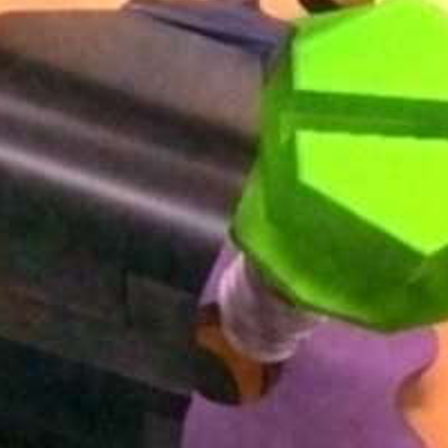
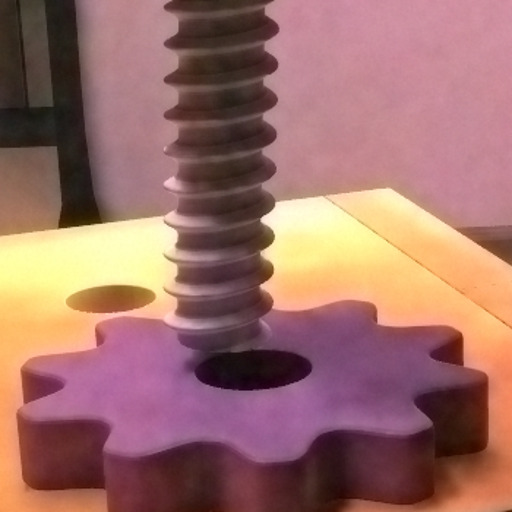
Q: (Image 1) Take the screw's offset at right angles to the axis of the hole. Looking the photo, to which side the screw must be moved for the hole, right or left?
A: Left
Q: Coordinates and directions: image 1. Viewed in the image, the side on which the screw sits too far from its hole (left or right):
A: Right
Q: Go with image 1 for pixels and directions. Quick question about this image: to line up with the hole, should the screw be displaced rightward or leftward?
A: It should be displaced leftward.
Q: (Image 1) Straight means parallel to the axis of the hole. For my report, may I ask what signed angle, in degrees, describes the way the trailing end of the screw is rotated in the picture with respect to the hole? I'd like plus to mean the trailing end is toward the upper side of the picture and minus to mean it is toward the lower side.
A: -4°
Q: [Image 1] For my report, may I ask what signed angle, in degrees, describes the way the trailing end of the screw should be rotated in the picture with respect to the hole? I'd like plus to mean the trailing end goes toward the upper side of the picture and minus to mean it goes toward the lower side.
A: +4°
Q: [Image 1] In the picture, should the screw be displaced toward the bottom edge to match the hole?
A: Yes
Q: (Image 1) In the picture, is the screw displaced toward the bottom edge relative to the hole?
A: No
